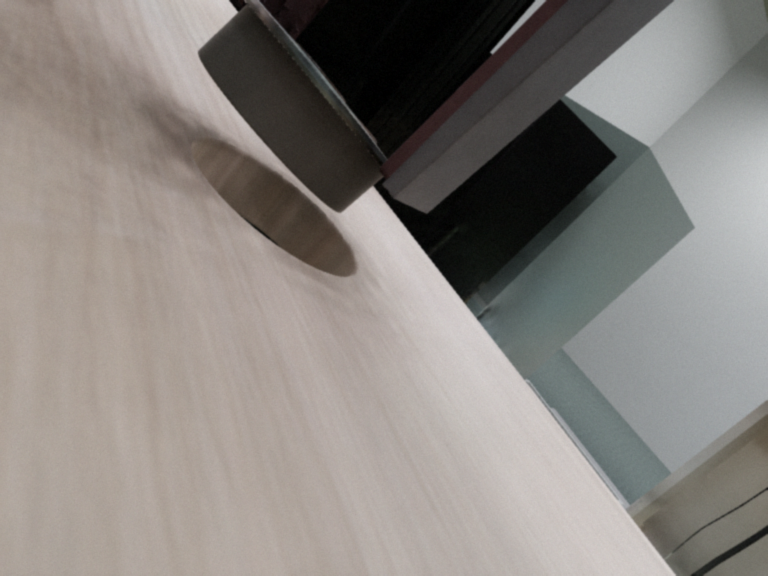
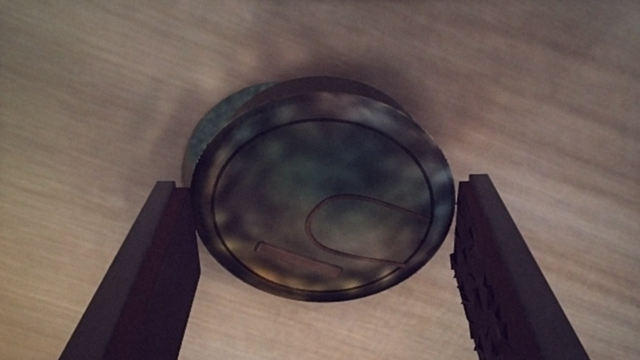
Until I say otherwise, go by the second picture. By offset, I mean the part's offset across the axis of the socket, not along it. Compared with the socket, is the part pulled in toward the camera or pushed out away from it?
Pulled in

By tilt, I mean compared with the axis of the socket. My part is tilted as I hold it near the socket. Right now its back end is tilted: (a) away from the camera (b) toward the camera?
a

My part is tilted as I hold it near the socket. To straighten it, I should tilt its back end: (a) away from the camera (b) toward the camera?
b

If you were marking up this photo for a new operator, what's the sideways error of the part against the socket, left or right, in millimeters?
Right, 8 mm

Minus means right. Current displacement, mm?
-8 mm

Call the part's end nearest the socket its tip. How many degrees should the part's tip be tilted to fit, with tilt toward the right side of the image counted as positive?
-5.1°

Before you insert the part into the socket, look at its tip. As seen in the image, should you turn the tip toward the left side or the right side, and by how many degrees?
The left side, 5.1 degrees
